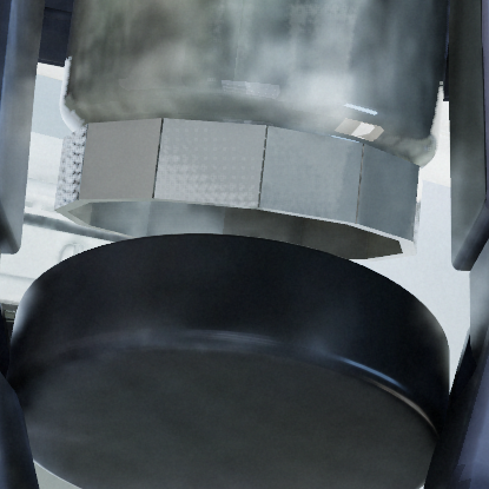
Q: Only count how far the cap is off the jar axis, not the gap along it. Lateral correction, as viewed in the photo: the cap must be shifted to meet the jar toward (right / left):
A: Left
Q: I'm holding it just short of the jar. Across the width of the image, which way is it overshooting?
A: To the right.
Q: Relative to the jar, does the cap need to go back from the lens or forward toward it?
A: Back from the lens, 1.9 mm.
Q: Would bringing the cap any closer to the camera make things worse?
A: Yes
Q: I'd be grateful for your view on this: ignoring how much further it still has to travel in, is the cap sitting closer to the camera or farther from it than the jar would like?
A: closer
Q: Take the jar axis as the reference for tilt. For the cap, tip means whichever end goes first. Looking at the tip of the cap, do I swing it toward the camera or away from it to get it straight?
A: Toward
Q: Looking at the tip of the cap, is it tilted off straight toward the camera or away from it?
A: Away
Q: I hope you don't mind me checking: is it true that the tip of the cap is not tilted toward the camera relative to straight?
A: Yes
